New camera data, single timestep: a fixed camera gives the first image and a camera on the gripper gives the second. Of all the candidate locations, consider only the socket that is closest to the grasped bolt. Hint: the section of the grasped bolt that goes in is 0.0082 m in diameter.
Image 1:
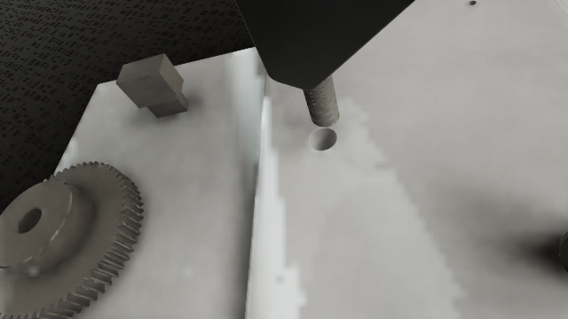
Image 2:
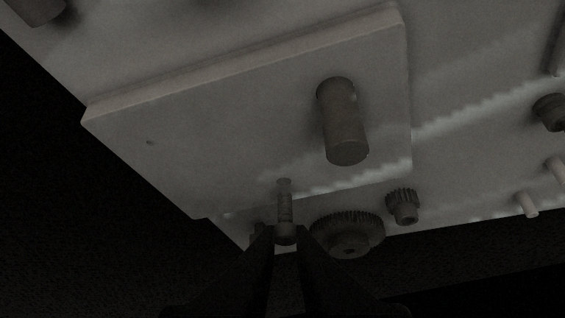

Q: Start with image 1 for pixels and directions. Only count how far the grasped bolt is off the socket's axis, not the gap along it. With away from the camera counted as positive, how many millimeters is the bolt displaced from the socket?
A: -1.7 mm
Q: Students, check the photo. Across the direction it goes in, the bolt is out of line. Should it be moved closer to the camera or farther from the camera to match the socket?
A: Farther
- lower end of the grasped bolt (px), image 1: [325, 117]
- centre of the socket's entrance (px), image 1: [322, 138]
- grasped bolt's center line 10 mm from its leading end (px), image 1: [319, 92]
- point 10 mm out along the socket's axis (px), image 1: [316, 119]
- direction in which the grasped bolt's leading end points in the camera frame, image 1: [0.26, 0.56, 0.79]
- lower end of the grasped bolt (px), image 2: [284, 195]
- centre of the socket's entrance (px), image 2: [283, 182]
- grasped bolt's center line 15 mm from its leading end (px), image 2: [285, 218]
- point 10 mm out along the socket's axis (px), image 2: [284, 196]
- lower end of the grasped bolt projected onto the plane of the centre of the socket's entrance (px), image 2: [284, 179]
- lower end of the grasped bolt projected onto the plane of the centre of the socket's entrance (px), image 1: [331, 140]
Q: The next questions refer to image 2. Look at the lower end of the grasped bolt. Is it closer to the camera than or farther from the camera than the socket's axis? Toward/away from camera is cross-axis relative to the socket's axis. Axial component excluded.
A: closer
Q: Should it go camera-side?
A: No.
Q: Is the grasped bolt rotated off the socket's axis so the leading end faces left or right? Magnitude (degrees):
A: 1 degree right
